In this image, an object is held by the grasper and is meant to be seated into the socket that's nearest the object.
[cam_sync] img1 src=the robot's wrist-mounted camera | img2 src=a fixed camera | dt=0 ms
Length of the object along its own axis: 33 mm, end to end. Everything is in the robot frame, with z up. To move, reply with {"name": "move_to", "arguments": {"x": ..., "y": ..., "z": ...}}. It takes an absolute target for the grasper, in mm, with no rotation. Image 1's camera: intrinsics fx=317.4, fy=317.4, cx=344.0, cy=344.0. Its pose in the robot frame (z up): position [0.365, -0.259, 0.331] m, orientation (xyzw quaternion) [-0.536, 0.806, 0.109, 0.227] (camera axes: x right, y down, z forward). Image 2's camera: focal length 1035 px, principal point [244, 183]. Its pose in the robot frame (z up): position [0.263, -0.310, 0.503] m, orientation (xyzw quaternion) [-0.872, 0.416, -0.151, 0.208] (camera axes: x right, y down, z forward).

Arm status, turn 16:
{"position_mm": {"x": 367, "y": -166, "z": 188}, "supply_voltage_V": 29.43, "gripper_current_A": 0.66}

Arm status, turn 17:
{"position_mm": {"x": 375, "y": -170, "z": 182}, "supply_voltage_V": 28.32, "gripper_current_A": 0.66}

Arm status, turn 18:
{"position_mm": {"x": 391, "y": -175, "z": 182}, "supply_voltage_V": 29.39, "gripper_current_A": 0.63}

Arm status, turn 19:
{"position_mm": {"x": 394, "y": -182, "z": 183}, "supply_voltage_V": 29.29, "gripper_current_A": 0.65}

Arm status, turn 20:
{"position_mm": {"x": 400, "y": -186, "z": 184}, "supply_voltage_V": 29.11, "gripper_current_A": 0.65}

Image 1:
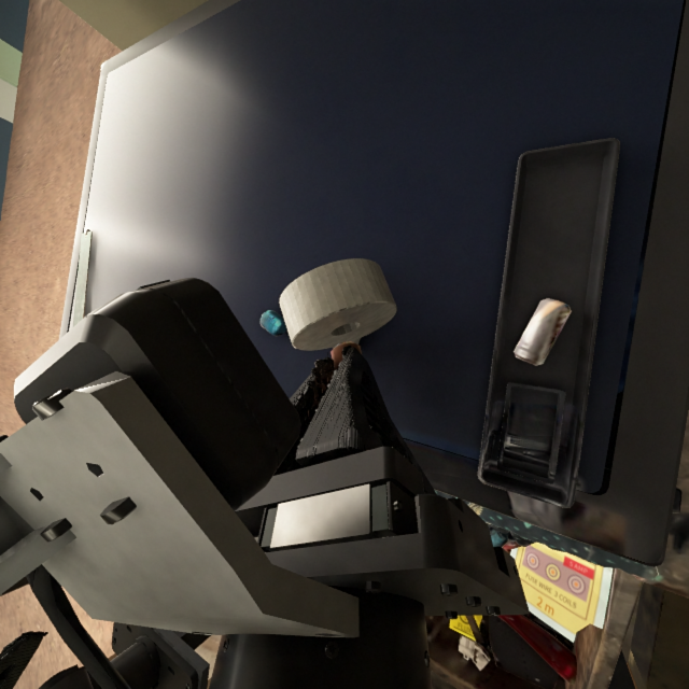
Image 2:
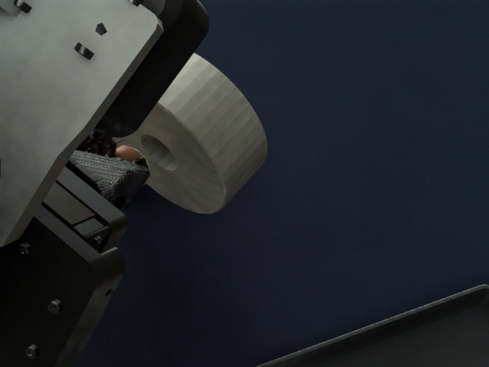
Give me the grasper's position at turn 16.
{"x": 367, "y": -166, "z": 188}
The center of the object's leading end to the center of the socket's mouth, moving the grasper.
{"name": "move_to", "arguments": {"x": 410, "y": -187, "z": 179}}
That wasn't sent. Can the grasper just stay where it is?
{"name": "move_to", "arguments": {"x": 400, "y": -186, "z": 184}}
